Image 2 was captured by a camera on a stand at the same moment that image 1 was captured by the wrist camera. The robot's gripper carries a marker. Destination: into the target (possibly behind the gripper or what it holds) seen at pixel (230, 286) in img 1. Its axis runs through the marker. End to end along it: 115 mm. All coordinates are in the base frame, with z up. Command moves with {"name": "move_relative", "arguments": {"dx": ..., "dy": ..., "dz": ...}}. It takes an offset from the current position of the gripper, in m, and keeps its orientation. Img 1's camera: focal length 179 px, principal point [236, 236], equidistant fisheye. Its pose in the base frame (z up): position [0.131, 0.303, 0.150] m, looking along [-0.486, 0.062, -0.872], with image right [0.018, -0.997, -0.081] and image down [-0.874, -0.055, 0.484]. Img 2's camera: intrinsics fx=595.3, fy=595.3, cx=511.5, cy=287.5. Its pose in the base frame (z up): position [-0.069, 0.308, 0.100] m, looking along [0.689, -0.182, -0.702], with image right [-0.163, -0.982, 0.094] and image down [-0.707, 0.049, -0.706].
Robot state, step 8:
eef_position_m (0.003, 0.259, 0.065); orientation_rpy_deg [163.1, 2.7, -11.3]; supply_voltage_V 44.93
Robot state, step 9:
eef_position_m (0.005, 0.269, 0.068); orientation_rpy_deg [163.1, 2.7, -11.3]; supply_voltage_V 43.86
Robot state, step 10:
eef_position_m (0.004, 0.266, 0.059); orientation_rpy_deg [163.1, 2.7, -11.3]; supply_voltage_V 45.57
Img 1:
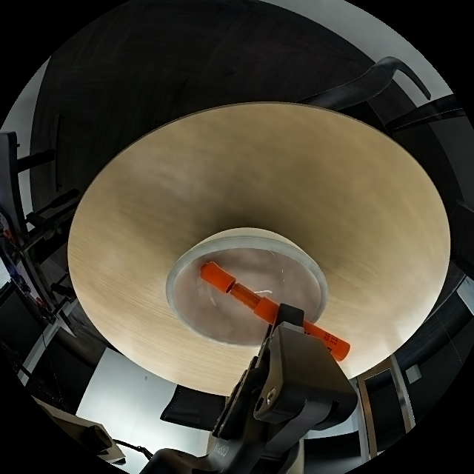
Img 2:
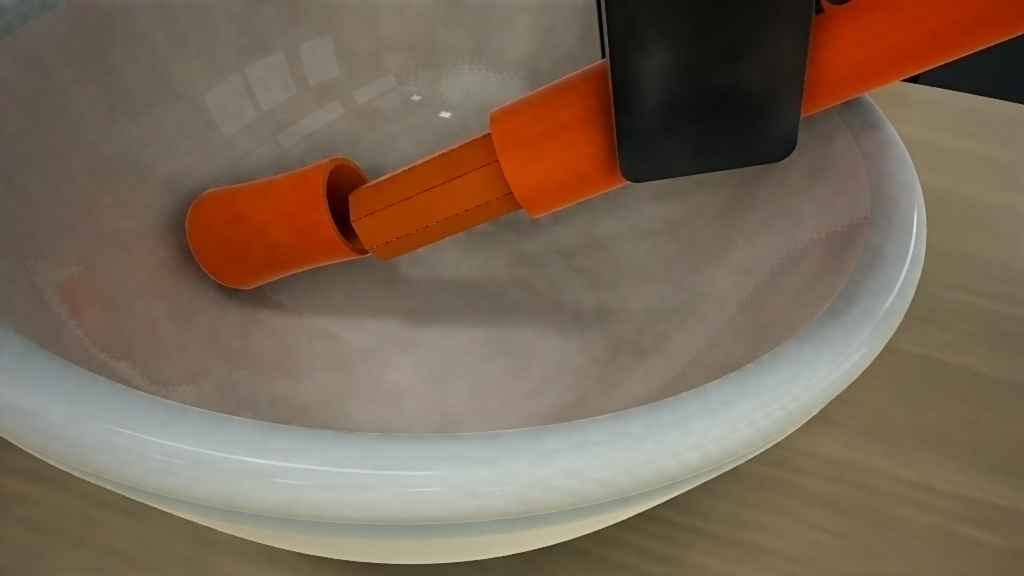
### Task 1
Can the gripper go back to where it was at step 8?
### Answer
{"name": "move_relative", "arguments": {"dx": -0.001, "dy": -0.007, "dz": 0.006}}
